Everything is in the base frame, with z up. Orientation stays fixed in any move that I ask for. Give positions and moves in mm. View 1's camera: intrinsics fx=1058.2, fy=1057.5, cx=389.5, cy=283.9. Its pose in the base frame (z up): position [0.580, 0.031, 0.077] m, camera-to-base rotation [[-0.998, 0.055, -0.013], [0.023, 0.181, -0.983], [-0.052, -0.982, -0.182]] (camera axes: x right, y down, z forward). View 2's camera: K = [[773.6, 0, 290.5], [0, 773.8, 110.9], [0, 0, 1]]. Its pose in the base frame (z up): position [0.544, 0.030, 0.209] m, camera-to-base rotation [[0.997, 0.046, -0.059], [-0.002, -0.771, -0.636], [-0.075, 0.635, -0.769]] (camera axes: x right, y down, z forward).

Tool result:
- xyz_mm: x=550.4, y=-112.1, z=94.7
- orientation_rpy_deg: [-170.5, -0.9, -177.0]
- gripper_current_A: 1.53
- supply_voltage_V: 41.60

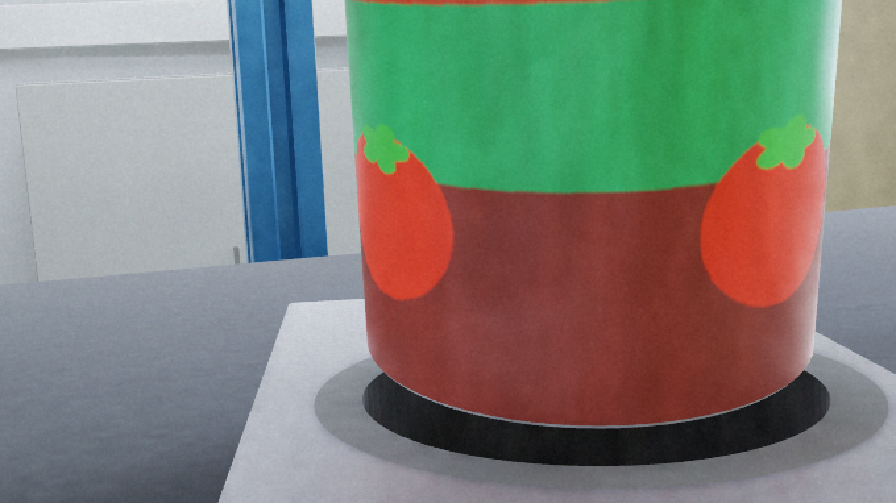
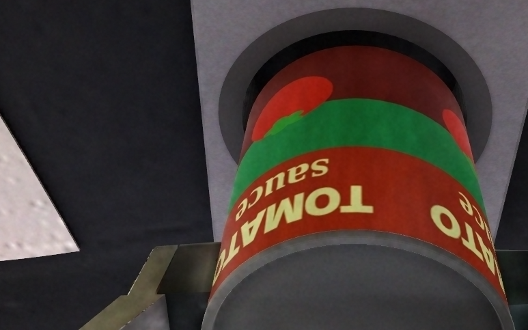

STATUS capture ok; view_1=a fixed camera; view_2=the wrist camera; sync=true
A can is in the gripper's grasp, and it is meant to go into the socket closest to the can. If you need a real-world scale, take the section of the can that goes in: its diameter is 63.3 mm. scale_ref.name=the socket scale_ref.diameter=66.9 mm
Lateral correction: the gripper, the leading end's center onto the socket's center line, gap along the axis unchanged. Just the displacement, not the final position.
x=-0.6, y=0.0, z=0.0
